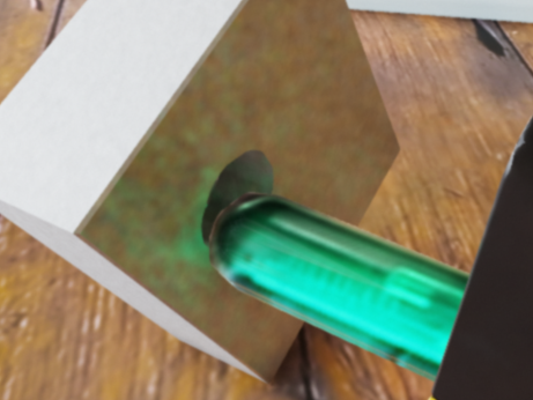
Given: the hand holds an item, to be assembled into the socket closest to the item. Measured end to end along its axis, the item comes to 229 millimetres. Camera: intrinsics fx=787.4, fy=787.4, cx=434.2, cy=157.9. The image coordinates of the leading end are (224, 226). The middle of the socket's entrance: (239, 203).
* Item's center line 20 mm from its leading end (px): (315, 267)
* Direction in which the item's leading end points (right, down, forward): [-0.89, -0.33, 0.31]
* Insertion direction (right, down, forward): [-0.89, -0.31, 0.34]
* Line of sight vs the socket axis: 58°
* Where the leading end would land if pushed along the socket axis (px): (219, 224)
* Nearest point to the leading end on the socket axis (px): (244, 205)
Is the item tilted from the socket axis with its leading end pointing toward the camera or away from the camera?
Toward
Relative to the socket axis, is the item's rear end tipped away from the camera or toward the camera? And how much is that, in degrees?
Away, 2°
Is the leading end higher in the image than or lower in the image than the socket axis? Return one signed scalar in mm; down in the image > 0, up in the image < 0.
5
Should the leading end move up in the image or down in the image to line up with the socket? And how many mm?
Up, 5 mm
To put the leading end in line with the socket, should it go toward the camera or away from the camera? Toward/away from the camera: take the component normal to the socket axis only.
Away
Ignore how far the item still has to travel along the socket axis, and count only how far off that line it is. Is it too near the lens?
Yes
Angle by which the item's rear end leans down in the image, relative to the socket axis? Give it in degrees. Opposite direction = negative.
1
